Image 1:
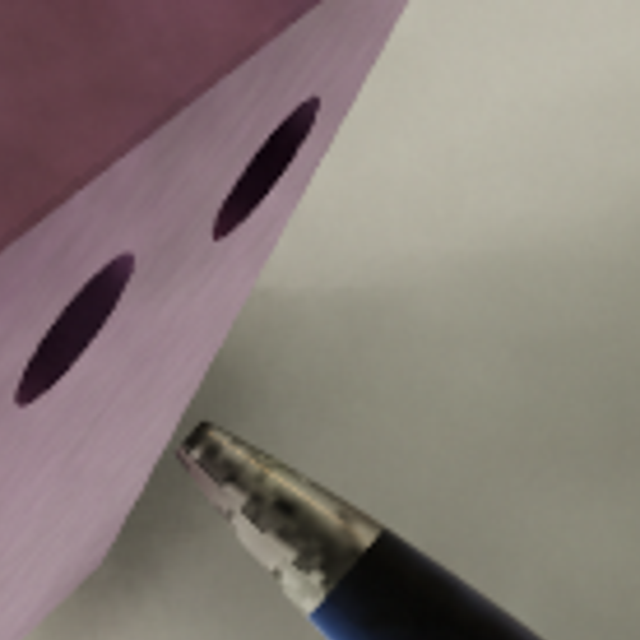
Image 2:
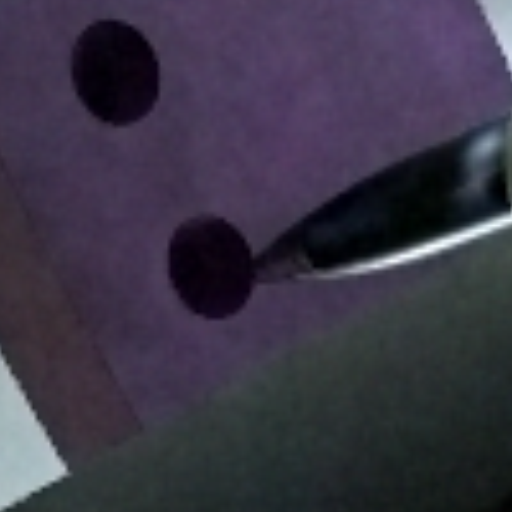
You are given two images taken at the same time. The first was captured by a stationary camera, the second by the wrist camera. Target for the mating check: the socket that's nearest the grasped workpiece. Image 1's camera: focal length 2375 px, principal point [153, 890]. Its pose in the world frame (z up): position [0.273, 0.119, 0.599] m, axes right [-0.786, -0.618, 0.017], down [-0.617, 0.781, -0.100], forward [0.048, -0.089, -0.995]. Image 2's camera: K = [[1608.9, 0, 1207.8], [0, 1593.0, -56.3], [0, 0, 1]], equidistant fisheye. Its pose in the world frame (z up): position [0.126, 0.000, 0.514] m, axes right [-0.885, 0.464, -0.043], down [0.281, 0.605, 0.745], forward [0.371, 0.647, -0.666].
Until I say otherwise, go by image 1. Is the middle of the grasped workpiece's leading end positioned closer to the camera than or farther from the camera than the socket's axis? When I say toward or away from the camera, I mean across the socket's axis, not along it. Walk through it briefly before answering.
Image 1: leading end at [189, 436], socket at [75, 330]
Image 2: leading end at [260, 270], socket at [211, 266]
Let g be the gap along the axis, d the offset away from image 1's camera, and s the offset downward in image 1
s ≈ 0.8 mm
In image 1 it looks 10.7 mm out along the axis: 0.98 g + 0.22 d = 10.7
In image 2 it looks 2.0 mm across the axis (down is positive): -0.87 d + 0.5 s = 2.0
Solving: g = 11.3 mm, d = -1.8 mm
=> Closer
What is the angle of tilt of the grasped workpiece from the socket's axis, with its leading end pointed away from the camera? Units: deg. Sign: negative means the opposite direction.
-6
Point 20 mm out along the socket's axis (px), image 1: [294, 505]
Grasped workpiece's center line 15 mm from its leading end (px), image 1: [351, 576]
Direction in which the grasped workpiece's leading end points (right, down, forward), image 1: [-0.76, -0.65, -0.06]
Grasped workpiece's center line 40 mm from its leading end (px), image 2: [472, 186]
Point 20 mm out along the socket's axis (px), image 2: [294, 243]
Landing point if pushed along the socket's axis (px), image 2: [214, 282]
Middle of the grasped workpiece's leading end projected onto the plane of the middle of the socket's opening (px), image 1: [63, 336]
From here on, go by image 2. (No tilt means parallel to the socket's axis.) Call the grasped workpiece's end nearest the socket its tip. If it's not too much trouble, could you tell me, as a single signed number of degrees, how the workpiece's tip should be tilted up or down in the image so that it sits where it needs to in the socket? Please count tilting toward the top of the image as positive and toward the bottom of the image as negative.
+4°
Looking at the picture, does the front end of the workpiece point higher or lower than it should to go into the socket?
lower
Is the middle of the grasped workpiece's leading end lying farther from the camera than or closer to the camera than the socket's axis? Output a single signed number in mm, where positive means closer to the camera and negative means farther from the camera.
+0.2
